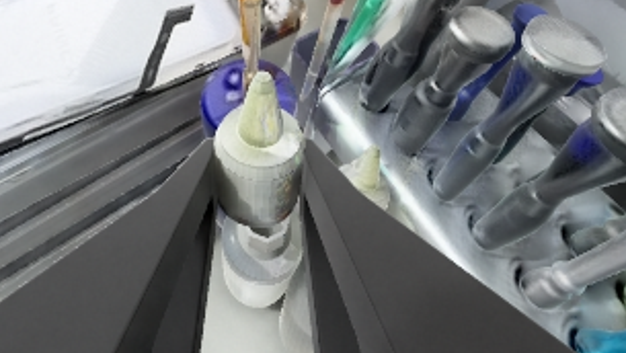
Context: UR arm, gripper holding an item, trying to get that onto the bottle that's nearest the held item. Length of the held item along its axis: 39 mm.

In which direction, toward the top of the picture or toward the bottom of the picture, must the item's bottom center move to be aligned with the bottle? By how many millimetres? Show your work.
Bottom at (256, 189), bottle at (265, 216)
Gap along the axis ≈ 50.7 mm
Pushed straight on, it lands at (255, 236)
Its miss has a component of 20.7 px toward the bottom of the picture
Scale that way ≈ 2.91 px/mm
Offset = 20.7 / 2.91 = 7.1 mm
Answer: up, 7.1 mm
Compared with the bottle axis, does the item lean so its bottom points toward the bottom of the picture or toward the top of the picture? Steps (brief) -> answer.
Bottom at (256, 189)
30 mm back along its center line: (258, 105)
If it were straight, that would be at (257, 141)
The difference has a component of 39.1 px toward the top of the picture
At about 4.1 px/mm, that's 39.1 / 4.1 = 9.5 mm
Its rear end leans asin(9.5 / 30) = 18° that way, so its bottom points toward the bottom of the picture
Answer: down
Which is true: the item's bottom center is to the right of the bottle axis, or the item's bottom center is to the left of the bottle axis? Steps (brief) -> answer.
Bottom at (256, 189), bottle at (265, 216)
Gap along the axis ≈ 50.7 mm
Pushed straight on, it lands at (255, 236)
Its miss has a component of 10.5 px left
Scale that way ≈ 2.72 px/mm
Offset = 10.5 / 2.72 = 3.9 mm
Answer: left
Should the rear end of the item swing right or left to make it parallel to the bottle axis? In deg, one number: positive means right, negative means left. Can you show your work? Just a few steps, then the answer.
Bottom at (256, 189)
30 mm back along its center line: (258, 105)
If it were straight, that would be at (257, 141)
The difference has a component of 1.6 px right
At about 4.48 px/mm, that's 1.6 / 4.48 = 0.4 mm
Its rear end leans asin(0.4 / 30) = 1° that way, so its bottom points left
Answer: -1
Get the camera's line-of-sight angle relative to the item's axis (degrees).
37 deg
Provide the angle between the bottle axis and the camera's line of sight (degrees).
15 deg
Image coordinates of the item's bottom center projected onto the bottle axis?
(270, 163)
